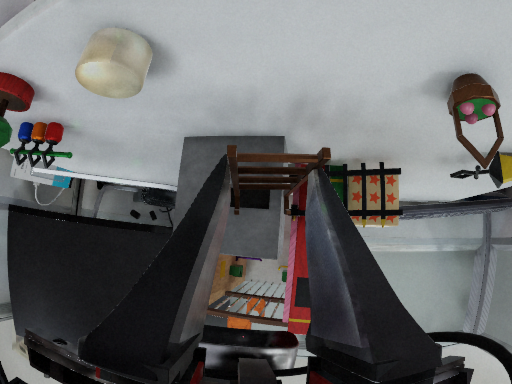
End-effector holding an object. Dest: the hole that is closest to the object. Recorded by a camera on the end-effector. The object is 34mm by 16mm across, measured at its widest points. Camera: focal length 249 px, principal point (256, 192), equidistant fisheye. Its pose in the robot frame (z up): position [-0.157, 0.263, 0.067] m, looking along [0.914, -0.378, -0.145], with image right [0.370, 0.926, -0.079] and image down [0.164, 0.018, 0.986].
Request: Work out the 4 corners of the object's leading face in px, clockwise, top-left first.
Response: (234, 190), (287, 191), (288, 214), (234, 214)
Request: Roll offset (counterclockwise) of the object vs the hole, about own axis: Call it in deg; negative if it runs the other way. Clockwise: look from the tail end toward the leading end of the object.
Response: +5
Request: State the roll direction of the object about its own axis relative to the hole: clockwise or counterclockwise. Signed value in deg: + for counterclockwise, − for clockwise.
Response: +5
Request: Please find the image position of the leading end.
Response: (261, 202)
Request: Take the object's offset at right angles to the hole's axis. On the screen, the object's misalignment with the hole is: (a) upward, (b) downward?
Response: (b) downward
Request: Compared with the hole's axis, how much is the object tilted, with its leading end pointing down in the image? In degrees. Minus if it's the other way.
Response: +1
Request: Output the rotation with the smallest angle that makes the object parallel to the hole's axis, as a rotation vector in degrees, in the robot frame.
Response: [0, 2, 13]
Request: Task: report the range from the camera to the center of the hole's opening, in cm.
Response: 17.3 cm
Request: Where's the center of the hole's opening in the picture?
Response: (243, 194)
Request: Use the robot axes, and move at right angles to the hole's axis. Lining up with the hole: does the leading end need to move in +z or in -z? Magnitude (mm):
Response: -z, 6.1 mm
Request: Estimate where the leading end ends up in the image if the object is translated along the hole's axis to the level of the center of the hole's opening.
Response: (264, 204)
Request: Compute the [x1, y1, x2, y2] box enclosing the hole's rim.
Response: [218, 180, 270, 209]
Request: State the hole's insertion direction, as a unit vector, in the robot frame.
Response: [0.98, -0.20, 0.00]
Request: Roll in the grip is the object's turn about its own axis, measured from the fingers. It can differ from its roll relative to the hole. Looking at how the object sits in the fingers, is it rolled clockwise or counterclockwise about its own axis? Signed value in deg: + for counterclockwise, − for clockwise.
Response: +5
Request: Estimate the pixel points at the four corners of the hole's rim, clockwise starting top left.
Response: (220, 180), (270, 182), (268, 209), (218, 206)
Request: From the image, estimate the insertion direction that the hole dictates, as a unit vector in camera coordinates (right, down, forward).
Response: [0.18, 0.16, 0.97]
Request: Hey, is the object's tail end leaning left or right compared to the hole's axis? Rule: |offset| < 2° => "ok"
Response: Right
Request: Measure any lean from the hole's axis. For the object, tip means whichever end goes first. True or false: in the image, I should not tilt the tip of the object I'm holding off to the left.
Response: True
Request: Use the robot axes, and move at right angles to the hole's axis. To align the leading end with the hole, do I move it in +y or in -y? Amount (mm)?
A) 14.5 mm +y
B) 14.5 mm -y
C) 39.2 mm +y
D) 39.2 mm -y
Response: B
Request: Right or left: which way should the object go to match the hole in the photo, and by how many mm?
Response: Left, 14.2 mm
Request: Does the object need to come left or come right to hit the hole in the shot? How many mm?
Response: Left, 14.2 mm
